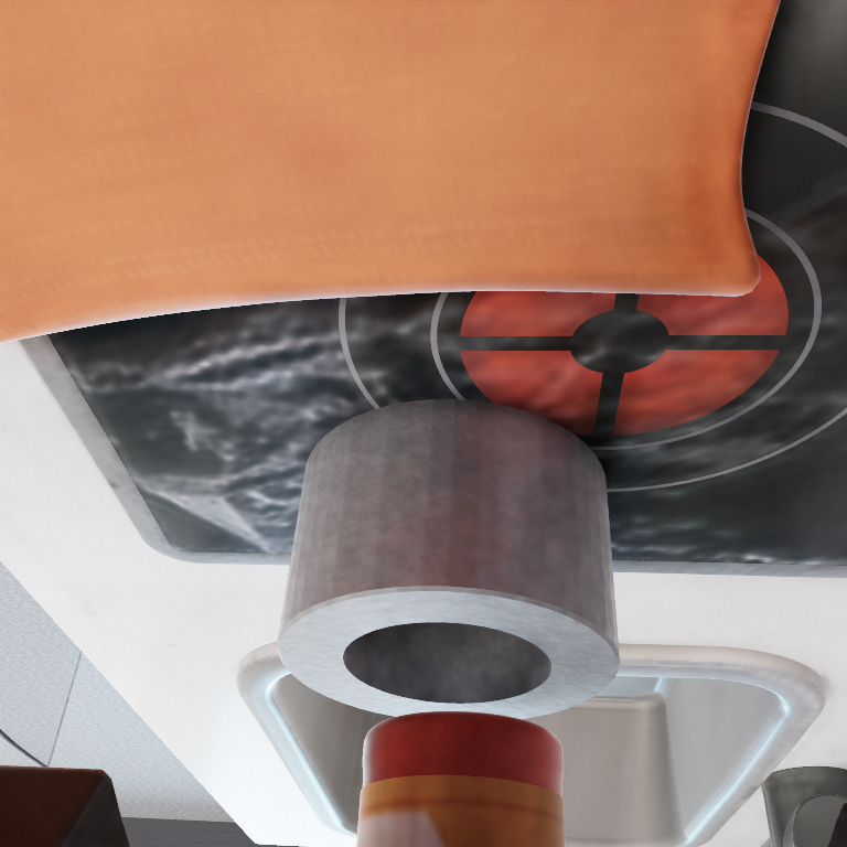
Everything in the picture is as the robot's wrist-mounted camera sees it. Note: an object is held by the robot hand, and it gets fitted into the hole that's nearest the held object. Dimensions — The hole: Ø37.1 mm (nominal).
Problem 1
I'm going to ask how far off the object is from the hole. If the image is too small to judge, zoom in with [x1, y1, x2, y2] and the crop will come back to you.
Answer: [270, 437, 680, 847]
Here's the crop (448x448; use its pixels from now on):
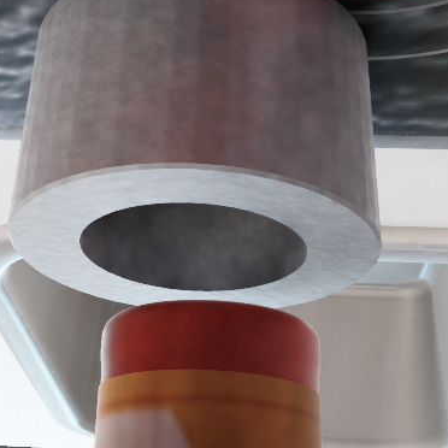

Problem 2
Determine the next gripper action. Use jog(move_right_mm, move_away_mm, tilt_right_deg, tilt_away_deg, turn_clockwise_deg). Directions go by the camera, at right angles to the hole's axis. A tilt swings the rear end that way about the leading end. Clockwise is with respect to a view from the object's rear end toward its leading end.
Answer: jog(-3.4, -3.7, 0, -3, 0)
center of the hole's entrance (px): [192, 251]
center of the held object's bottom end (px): [211, 325]
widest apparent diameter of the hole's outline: 227 px
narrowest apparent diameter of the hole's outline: 88 px
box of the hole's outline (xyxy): [80, 202, 307, 291]
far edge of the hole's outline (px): [192, 290]
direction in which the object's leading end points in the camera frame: [0.05, -0.83, 0.56]
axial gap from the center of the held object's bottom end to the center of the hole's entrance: 10.7 mm
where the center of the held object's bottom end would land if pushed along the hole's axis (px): [213, 260]
